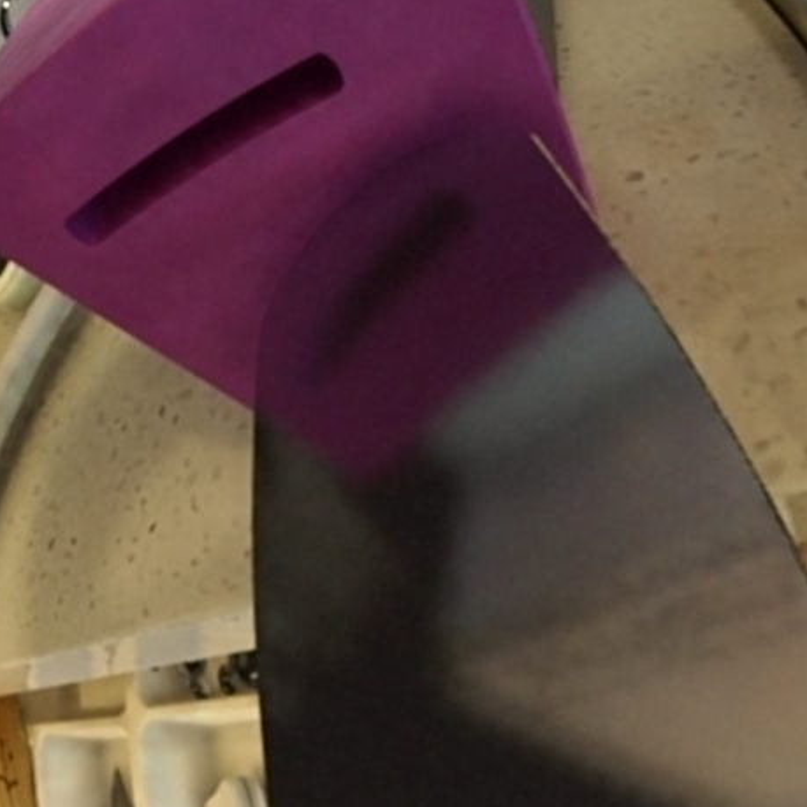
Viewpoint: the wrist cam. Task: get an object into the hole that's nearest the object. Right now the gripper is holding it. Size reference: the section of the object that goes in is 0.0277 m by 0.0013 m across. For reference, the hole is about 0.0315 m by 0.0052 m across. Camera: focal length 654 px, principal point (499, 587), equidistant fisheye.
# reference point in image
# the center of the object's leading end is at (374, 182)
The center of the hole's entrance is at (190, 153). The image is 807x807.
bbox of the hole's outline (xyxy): [65, 53, 339, 245]
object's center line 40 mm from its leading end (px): (445, 556)
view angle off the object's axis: 24 degrees
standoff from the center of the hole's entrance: 6.5 mm
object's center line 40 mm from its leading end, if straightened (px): (455, 626)
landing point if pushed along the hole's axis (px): (368, 143)

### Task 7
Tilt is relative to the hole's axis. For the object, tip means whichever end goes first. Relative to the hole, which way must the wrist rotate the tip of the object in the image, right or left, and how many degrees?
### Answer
Left, 3 degrees

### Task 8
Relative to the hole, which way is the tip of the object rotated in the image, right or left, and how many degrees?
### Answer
Right, 3 degrees

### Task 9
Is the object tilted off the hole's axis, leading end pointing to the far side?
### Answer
yes

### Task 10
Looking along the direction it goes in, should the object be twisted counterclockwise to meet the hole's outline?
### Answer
No.

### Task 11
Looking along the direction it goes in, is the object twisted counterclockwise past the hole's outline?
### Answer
Yes.
